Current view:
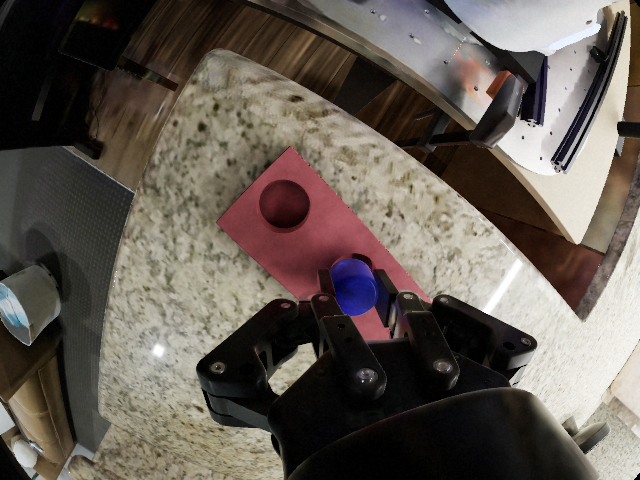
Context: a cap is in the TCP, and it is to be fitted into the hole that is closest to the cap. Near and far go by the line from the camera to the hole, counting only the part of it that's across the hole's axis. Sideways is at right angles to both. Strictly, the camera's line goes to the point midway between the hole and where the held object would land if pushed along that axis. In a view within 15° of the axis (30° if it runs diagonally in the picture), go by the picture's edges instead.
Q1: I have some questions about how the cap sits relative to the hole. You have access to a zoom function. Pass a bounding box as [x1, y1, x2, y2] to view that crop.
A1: [300, 230, 400, 330]
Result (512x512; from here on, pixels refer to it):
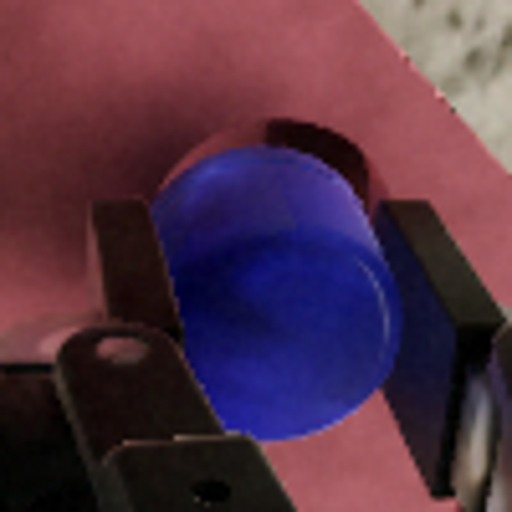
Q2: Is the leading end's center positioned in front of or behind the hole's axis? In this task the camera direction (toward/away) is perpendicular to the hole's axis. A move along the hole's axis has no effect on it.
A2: In front
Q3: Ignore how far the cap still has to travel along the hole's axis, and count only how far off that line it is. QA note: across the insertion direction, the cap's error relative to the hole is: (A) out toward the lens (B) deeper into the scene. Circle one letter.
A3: A
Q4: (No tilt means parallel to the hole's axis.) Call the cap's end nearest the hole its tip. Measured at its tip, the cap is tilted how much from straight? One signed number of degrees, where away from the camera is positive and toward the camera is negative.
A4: -4°
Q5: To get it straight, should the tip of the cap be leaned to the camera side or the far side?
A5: Lean it 4° to the far side.
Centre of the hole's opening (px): (271, 240)
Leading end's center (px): (251, 252)
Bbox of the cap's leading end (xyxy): [133, 144, 367, 351]
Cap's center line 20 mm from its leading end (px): (277, 334)
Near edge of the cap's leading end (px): (208, 155)
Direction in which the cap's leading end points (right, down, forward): [-0.06, -0.36, 0.93]
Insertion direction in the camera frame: [-0.07, -0.28, 0.96]
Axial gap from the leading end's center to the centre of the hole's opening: 8.0 mm
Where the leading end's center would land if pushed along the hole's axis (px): (241, 228)
